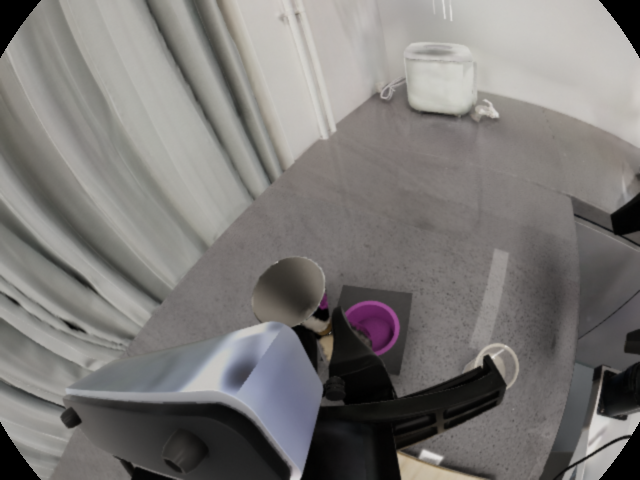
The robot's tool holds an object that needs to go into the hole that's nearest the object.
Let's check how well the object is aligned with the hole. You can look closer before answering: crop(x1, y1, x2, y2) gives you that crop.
crop(240, 230, 480, 470)
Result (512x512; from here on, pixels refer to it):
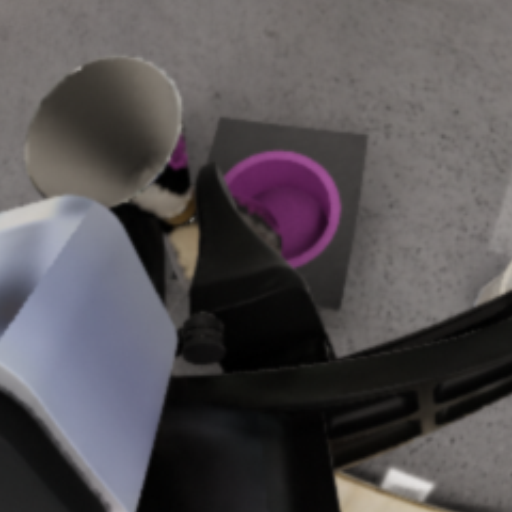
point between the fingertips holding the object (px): (178, 195)
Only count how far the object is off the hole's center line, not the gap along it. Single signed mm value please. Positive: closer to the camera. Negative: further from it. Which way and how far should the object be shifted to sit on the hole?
-18.8
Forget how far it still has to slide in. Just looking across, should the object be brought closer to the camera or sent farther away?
farther away
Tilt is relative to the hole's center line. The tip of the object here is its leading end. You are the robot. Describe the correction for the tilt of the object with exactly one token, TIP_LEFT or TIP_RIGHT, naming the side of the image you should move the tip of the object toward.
TIP_LEFT
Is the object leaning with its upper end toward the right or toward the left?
Its upper end is leaning toward the left.
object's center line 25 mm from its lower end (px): (207, 231)
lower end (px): (225, 247)
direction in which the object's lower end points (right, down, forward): [0.35, 0.59, 0.73]
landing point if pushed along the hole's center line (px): (233, 262)
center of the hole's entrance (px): (275, 208)
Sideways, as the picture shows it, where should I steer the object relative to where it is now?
Further right
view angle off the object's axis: 21°
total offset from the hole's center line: 31.7 mm
